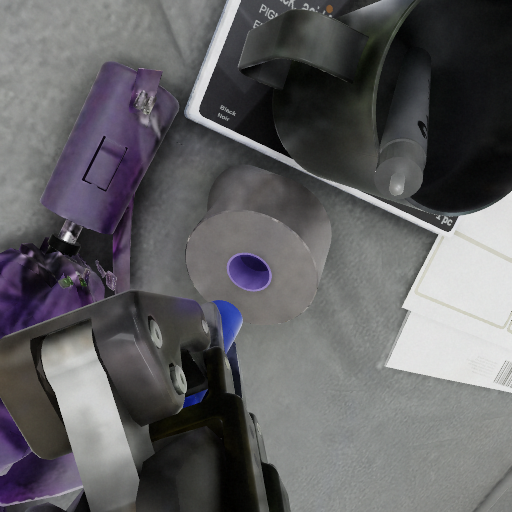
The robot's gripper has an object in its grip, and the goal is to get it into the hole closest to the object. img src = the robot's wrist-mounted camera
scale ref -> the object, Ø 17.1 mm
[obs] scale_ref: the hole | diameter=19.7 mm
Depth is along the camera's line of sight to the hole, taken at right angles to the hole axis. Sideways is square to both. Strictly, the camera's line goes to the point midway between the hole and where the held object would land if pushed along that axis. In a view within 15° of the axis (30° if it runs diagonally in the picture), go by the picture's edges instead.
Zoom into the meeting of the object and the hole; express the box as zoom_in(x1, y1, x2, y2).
zoom_in(180, 240, 300, 360)
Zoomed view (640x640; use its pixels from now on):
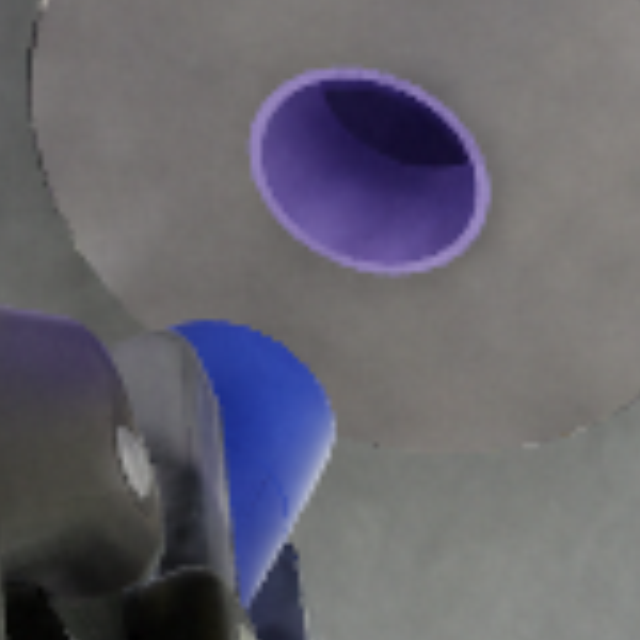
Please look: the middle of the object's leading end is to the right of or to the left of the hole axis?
Left
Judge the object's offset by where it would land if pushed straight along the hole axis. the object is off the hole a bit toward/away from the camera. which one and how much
away, 5.9 mm
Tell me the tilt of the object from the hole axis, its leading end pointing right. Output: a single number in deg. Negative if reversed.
1.2
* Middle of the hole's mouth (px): [367, 173]
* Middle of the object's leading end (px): [234, 404]
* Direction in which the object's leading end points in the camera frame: [0.29, -0.51, 0.81]
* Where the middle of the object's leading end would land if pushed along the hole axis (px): [335, 214]
